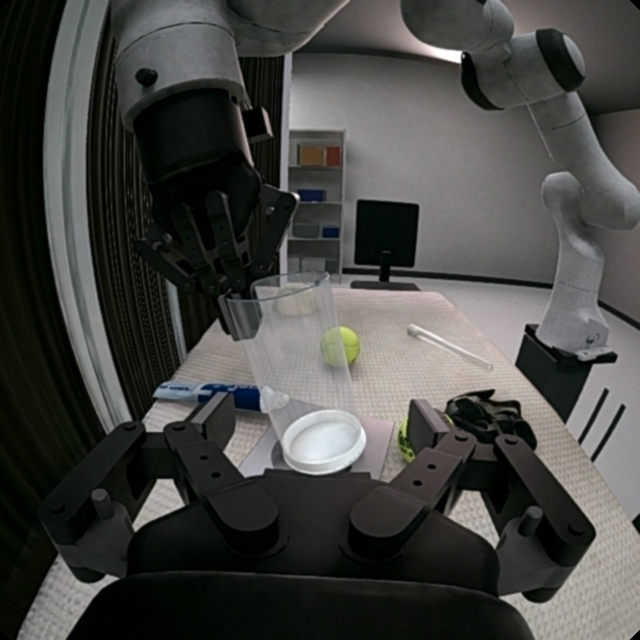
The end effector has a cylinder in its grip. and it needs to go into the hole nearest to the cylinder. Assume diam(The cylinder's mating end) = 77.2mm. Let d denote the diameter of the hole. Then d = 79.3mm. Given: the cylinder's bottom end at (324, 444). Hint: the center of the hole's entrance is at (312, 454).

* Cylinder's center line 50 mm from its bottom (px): (311, 402)
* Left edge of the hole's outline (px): (271, 452)
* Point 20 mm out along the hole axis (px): (312, 440)
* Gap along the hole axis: 16 mm
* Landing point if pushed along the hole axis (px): (323, 456)
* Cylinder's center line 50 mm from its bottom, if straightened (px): (326, 402)

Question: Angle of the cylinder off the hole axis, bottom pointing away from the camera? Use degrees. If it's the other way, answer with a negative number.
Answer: -3

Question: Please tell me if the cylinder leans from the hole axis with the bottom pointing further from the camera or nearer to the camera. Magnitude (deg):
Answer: Nearer, 3°
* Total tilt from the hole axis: 14°
